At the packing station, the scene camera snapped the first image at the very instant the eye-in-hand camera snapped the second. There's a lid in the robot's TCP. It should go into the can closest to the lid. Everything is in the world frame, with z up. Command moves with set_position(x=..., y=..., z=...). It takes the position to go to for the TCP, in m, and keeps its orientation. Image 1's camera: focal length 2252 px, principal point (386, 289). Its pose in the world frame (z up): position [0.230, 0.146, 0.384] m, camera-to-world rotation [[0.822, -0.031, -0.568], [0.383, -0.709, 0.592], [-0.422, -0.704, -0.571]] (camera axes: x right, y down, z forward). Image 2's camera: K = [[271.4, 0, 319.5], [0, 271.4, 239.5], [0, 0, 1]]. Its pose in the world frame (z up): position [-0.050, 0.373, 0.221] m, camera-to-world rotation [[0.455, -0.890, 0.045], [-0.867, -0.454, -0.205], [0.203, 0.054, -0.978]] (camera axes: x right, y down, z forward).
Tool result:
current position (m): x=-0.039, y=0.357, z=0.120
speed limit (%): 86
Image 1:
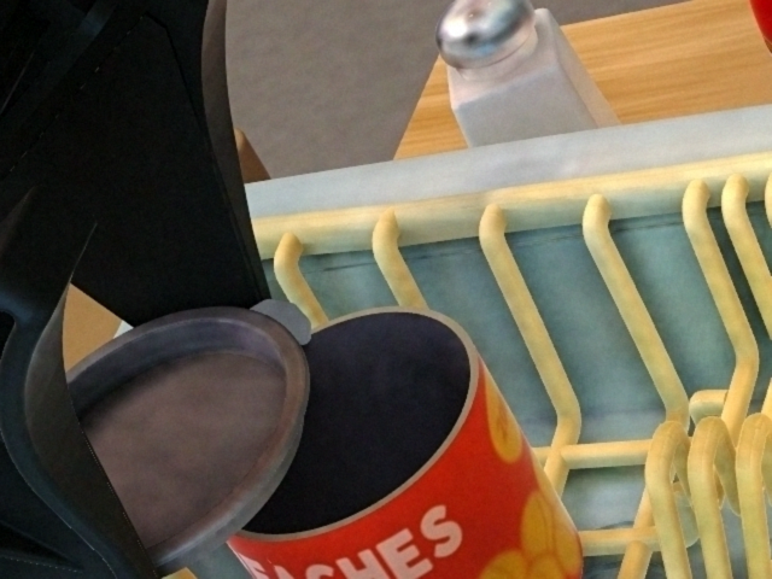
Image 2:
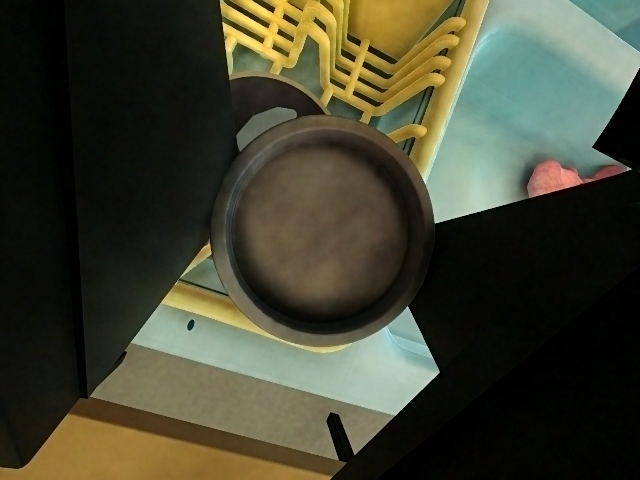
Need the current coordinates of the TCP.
x=-0.039, y=0.357, z=0.120

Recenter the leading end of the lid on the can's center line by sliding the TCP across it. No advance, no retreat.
set_position(x=-0.025, y=0.386, z=0.120)
